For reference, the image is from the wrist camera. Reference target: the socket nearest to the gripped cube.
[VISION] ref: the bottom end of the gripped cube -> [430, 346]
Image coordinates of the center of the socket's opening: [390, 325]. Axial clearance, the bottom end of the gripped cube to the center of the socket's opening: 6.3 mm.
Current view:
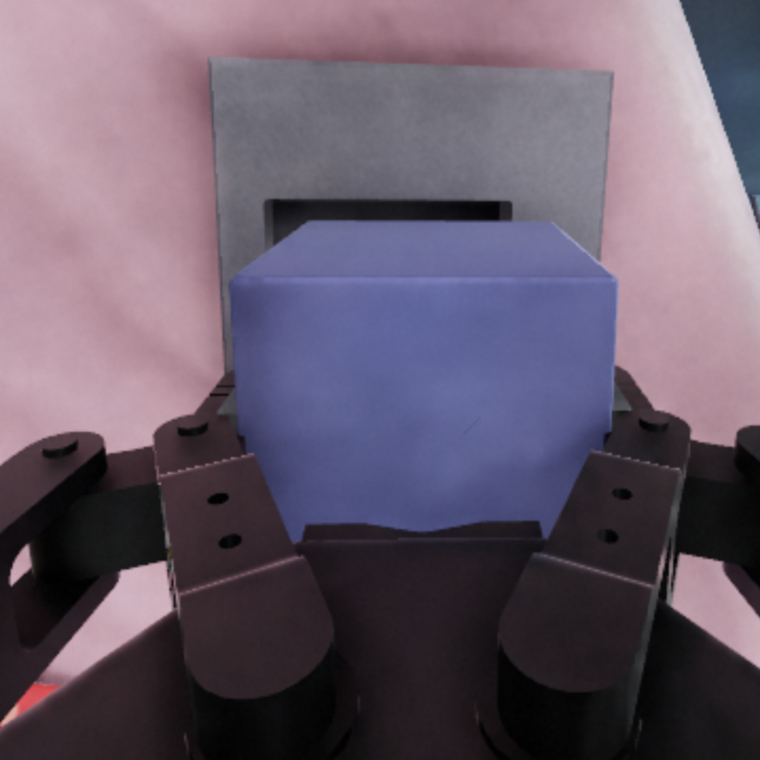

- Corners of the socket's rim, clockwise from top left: [263, 199], [512, 200], [502, 436], [272, 447]
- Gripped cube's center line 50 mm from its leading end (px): [427, 427]
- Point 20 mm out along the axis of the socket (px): [394, 351]
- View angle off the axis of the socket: 19°
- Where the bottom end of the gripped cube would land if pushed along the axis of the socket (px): [428, 338]
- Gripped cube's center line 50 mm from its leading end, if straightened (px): [455, 434]
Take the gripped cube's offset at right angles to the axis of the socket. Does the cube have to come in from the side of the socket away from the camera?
Yes
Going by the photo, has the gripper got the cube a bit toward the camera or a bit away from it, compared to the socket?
A bit away from the camera, 6 mm.
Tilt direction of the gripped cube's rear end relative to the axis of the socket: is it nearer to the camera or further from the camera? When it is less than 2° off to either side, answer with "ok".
Nearer
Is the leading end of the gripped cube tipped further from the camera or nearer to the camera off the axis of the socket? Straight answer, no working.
Further
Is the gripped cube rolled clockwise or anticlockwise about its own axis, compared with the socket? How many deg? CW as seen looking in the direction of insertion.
Anticlockwise, 1°
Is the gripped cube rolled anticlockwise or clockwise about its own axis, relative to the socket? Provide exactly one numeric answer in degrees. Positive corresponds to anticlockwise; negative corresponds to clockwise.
1
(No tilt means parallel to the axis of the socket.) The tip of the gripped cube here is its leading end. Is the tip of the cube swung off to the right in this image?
Yes.
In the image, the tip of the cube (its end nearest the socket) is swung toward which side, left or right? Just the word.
right
